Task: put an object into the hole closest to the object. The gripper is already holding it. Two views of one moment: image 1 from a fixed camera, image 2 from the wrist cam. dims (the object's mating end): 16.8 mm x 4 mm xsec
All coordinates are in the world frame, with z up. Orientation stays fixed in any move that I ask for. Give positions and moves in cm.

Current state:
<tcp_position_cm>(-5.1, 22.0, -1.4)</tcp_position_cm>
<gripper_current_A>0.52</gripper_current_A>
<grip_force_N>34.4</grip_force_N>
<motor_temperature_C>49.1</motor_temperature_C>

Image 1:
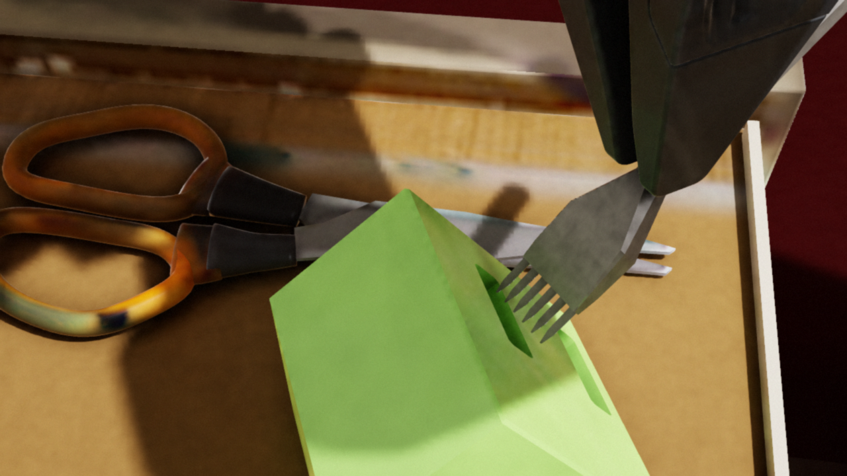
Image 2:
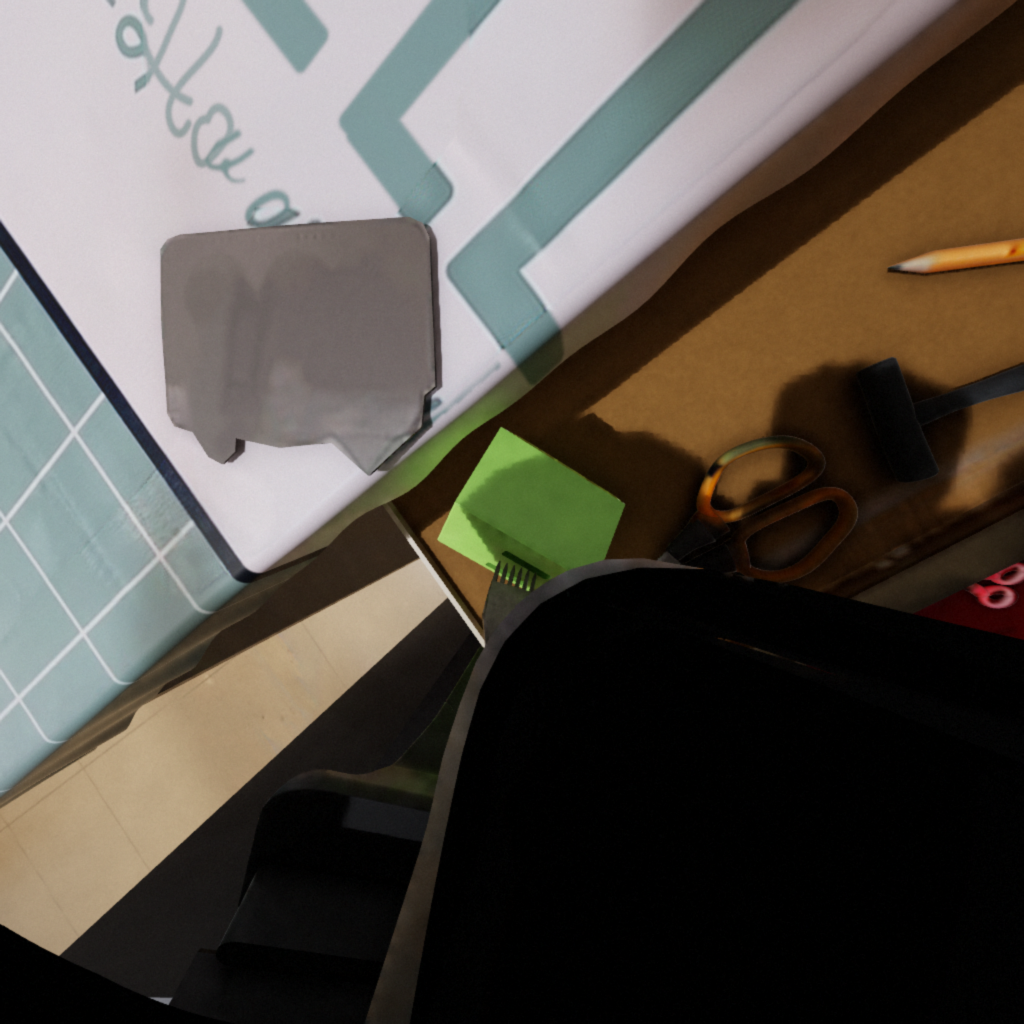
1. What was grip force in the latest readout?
34.4 N
